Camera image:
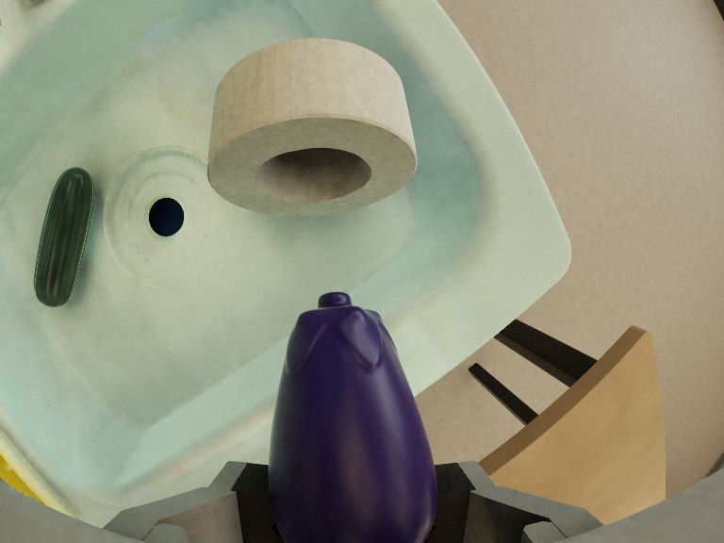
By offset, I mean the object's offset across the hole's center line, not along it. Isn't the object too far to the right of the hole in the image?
Yes

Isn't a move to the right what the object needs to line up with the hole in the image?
No

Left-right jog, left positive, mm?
2.8 mm

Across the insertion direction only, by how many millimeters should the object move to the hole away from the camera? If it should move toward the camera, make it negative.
+3.0 mm

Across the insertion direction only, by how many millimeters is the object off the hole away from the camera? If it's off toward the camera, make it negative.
-3.0 mm

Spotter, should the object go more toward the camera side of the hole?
No

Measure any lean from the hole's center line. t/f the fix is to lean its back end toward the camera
false

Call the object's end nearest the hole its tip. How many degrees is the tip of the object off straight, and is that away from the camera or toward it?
3.2°, away from the camera
